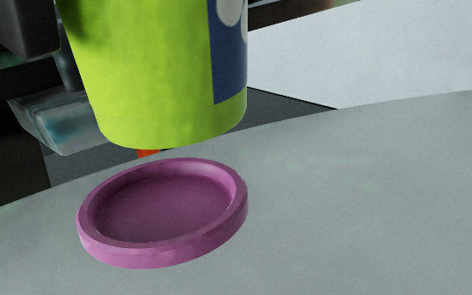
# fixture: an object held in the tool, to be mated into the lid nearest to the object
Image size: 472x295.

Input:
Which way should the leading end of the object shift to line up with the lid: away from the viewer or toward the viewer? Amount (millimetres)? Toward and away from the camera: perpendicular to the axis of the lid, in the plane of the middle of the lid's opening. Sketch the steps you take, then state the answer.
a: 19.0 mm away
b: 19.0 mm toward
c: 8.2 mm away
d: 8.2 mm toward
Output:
Bottom at (174, 117), lid at (162, 196)
Gap along the axis ≈ 25.9 mm
Pushed straight in, it lands at (188, 207)
Its miss has a component of 14.9 px toward the viewer
Scale that way ≈ 1.82 px/mm
Offset = 14.9 / 1.82 = 8.2 mm
Answer: c

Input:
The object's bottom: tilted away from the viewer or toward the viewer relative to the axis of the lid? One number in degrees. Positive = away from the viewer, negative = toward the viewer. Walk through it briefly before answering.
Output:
If it were straight, the object would be seen about 69° from end-on
It's seen about 69° from end-on
Its rear end leans 69 - 69 = 0°
Answer: 0

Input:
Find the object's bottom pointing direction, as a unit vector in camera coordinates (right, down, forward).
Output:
[0.09, 0.88, 0.47]

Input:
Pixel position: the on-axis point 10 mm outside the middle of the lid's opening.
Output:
(156, 165)
